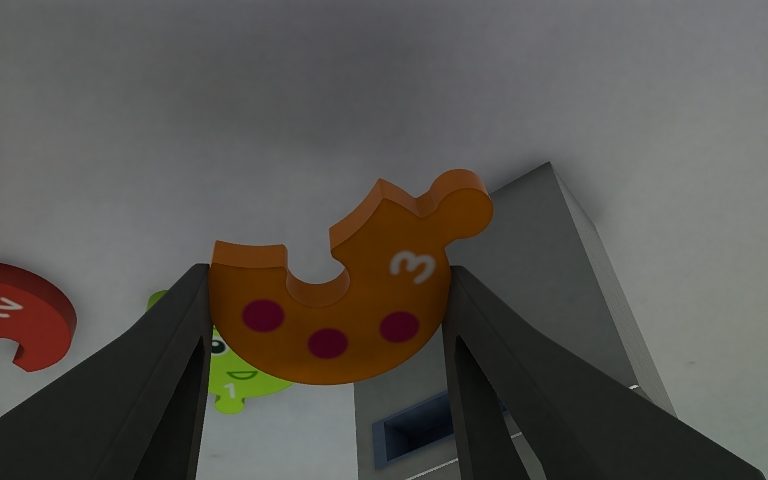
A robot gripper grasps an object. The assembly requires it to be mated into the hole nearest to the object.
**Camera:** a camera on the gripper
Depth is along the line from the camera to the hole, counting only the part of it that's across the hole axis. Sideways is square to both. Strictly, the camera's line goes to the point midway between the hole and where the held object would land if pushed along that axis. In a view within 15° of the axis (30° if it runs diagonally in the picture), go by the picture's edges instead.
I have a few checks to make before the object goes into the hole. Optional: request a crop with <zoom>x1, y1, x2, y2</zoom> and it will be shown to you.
<zoom>150, 10, 620, 480</zoom>
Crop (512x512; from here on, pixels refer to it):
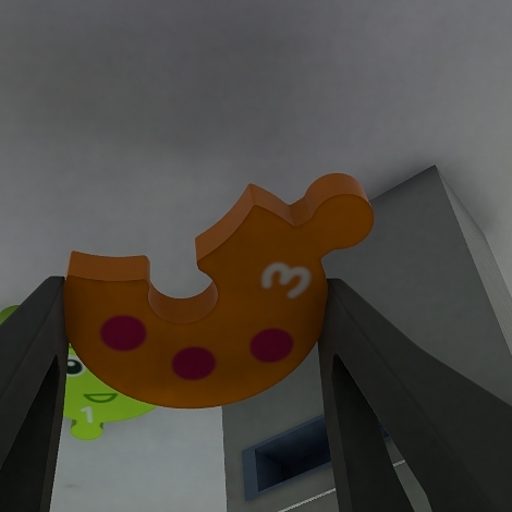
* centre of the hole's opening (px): (336, 434)
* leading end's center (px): (263, 377)
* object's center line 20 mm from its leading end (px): (209, 314)
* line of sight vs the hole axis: 40.2°
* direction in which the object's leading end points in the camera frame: [0.52, 0.69, 0.51]
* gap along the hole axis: 31 mm
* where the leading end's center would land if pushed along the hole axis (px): (339, 438)
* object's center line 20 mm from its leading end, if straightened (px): (202, 328)
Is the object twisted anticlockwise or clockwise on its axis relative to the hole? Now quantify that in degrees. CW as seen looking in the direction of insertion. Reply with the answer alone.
7.8° anticlockwise
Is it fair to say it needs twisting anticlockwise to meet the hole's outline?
No
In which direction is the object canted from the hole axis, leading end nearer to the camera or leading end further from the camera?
nearer
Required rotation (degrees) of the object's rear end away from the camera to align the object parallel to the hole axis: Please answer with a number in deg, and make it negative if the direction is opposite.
-4.2
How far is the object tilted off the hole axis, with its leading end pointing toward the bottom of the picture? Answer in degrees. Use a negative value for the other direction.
+8.6
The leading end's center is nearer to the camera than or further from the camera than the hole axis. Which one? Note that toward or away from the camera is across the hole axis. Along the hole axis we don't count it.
nearer
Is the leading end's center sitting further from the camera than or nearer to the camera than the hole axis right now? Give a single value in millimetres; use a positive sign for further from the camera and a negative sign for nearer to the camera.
-2
